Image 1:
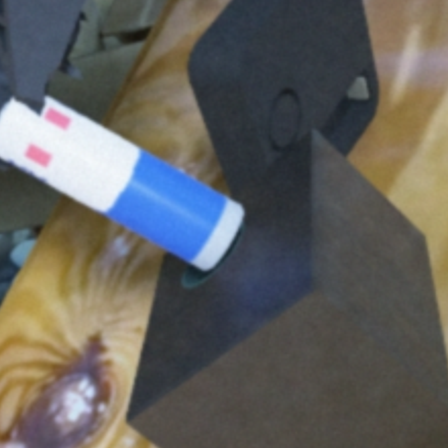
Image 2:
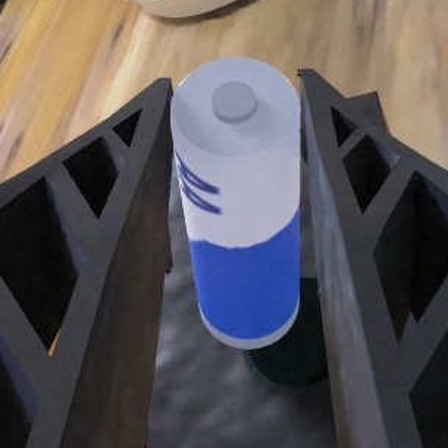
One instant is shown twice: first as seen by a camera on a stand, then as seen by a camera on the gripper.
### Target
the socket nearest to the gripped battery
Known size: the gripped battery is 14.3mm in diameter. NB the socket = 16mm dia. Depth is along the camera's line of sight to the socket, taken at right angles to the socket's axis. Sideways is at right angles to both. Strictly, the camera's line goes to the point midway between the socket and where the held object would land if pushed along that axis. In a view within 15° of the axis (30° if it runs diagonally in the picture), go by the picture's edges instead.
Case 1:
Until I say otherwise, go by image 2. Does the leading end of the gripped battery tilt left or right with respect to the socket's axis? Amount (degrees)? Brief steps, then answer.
Leading end at [249, 303]
30 mm back along its center line: [241, 195]
If it were straight, that would be at [181, 197]
The difference has a component of 51.9 px right
At about 8.21 px/mm, that's 51.9 / 8.21 = 6.3 mm
Its tail end leans asin(6.3 / 30) = 12° that way, so its leading end points left
Answer: 12° left
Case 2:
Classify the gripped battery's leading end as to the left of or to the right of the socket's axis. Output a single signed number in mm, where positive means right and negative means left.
-4.2
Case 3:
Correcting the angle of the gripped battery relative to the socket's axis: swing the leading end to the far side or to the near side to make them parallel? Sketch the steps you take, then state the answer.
Leading end at [249, 303]
30 mm back along its center line: [241, 195]
If it were straight, that would be at [181, 197]
The difference has a component of 26.2 px to the near side
At about 6.66 px/mm, that's 26.2 / 6.66 = 3.9 mm
Its tail end leans asin(3.9 / 30) = 7° that way, so its leading end points to the far side
Answer: near side
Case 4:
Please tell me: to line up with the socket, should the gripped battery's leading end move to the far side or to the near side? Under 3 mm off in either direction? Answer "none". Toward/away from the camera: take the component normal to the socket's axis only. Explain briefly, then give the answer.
Image 2: leading end at [249, 303], socket at [300, 330]
Image 1: leading end at [226, 240], socket at [212, 253]
Let g be the gap along the axis, d the offset away from image 2's camera, and s the offset to the right in image 2
s ≈ -4.2 mm
In image 2 it looks 6.9 mm out along the axis: 0.46 g + 0.89 d + 0.03 s = 6.9
In image 1 it looks -0.3 mm out along the axis: 0.94 g - 0.33 d + 0.03 s = -0.3
Solving: g = 2.2 mm, d = 6.8 mm
Answer: near side
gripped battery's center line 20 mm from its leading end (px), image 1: [137, 190]
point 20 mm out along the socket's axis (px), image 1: [140, 191]
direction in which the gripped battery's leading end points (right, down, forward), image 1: [0.88, 0.47, 0.09]
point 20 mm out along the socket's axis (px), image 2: [262, 264]
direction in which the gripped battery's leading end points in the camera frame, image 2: [0.04, 0.67, 0.74]
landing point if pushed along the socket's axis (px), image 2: [253, 309]
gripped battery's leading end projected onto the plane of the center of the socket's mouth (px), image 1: [233, 247]
